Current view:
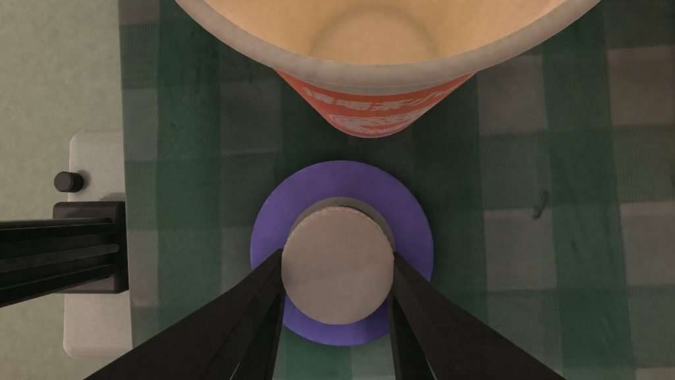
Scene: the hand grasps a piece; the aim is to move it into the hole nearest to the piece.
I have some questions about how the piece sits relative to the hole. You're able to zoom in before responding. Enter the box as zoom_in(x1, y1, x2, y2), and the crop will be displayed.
zoom_in(270, 150, 470, 350)
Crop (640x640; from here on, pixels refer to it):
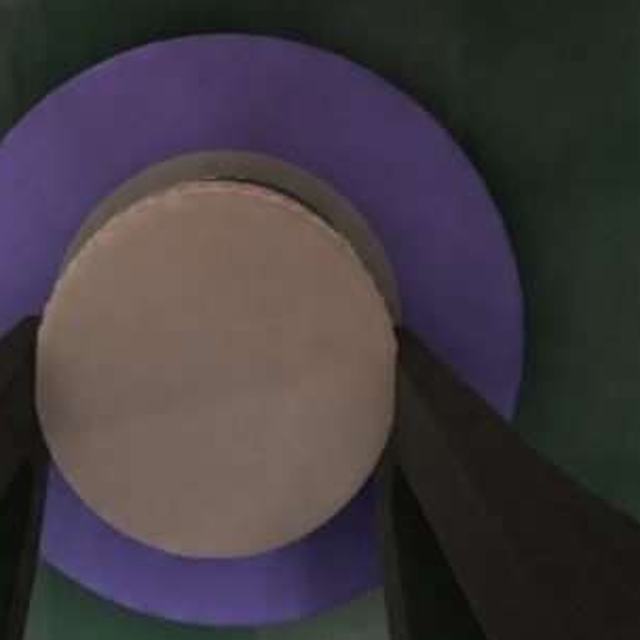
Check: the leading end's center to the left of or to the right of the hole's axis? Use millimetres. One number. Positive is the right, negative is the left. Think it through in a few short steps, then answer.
Leading end at x=216, y=345, hole at x=224, y=325
Gap along the axis ≈ 15.3 mm
Pushed straight in, it lands at x=223, y=327
Its miss has a component of 0.4 px to the left
Scale that way ≈ 7.7 px/mm
Offset = 0.4 / 7.7 = 0.1 mm
Answer: -0.1
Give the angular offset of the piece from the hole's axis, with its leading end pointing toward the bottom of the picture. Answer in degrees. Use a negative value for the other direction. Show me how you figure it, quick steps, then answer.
Leading end at x=216, y=345
10 mm back along its center line: x=216, y=363
If it were straight, that would be at x=210, y=359
The difference has a component of 3.6 px toward the bottom of the picture
At about 9.54 px/mm, that's 3.6 / 9.54 = 0.4 mm
Its back end leans asin(0.4 / 10) = 2° that way, so its leading end points toward the top of the picture
Answer: -2
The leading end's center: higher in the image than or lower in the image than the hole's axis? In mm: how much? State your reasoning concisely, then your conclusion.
Leading end at x=216, y=345, hole at x=224, y=325
Gap along the axis ≈ 15.3 mm
Pushed straight in, it lands at x=223, y=327
Its miss has a component of 1.8 px toward the bottom of the picture
Scale that way ≈ 7.75 px/mm
Offset = 1.8 / 7.75 = 0.2 mm
Answer: Lower, 0.2 mm
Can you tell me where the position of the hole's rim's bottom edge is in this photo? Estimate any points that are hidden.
x=224, y=477
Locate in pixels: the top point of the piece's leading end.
x=216, y=180
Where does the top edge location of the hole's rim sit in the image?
x=224, y=176
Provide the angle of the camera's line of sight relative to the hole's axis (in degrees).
8°
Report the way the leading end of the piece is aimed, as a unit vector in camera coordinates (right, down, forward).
[0.00, 0.02, 1.00]
